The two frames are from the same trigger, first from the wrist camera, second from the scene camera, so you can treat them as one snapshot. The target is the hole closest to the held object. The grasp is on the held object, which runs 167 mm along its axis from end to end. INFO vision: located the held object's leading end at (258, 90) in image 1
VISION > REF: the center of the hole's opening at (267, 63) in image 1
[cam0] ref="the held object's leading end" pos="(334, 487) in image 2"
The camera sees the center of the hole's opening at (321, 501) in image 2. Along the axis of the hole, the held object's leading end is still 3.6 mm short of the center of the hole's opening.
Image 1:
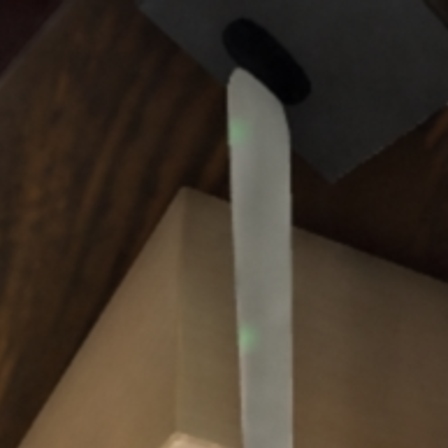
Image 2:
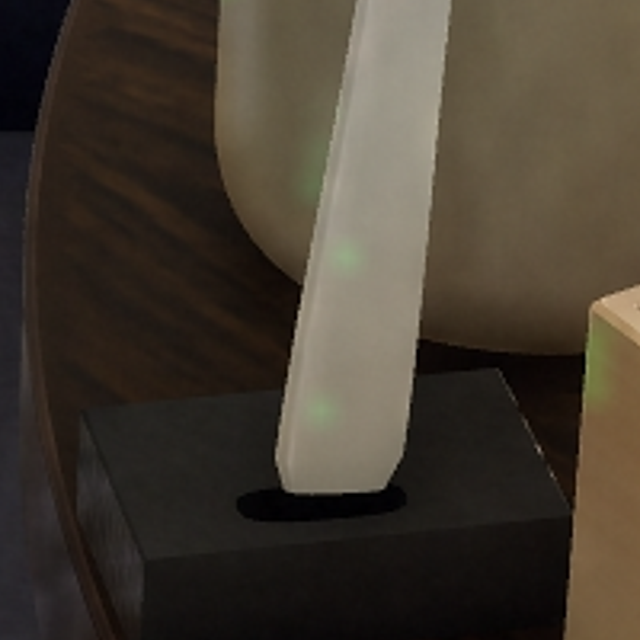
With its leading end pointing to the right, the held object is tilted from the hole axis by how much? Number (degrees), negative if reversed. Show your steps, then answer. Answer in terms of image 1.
Leading end at (258, 90)
50 mm back along its center line: (264, 338)
If it were straight, that would be at (258, 323)
The difference has a component of 5.9 px to the right
At about 6.76 px/mm, that's 5.9 / 6.76 = 0.9 mm
Its rear end leans asin(0.9 / 50) = 1° that way, so its leading end points to the left
=> -1

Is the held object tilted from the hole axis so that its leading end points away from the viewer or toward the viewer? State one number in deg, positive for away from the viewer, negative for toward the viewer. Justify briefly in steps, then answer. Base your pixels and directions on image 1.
Leading end at (258, 90)
50 mm back along its center line: (264, 338)
If it were straight, that would be at (258, 323)
The difference has a component of 15.9 px away from the viewer
At about 4.58 px/mm, that's 15.9 / 4.58 = 3.5 mm
Its rear end leans asin(3.5 / 50) = 4° that way, so its leading end points toward the viewer
=> -4

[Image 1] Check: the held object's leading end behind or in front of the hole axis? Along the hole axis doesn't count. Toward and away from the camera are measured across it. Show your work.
Image 1: leading end at (258, 90), hole at (267, 63)
Image 2: leading end at (334, 487), hole at (321, 501)
Let g be the gap along the axis, d the offset away from image 1's camera, and s the offset to the right in image 1
s ≈ -1.5 mm
In image 1 it looks 3.9 mm out along the axis: 0.62 g + 0.78 d = 3.9
In image 2 it looks 1.8 mm out along the axis: 0.84 g - 0.22 d + 0.5 s = 1.8
Solving: g = 3.6 mm, d = 2.1 mm
=> behind

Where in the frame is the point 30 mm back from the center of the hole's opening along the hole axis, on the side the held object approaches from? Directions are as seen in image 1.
(268, 195)

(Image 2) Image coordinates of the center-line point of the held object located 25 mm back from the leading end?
(360, 301)

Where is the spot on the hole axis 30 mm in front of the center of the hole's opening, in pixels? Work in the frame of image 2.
(333, 277)

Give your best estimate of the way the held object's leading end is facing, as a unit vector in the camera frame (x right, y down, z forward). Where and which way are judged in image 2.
[-0.10, 0.82, 0.57]

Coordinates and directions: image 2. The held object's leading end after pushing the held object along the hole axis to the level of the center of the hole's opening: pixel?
(333, 513)

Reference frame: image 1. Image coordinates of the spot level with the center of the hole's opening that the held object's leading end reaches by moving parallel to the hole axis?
(258, 75)

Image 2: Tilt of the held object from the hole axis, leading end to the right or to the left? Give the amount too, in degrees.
4° left

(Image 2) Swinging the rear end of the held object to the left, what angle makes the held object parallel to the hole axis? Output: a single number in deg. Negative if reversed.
4
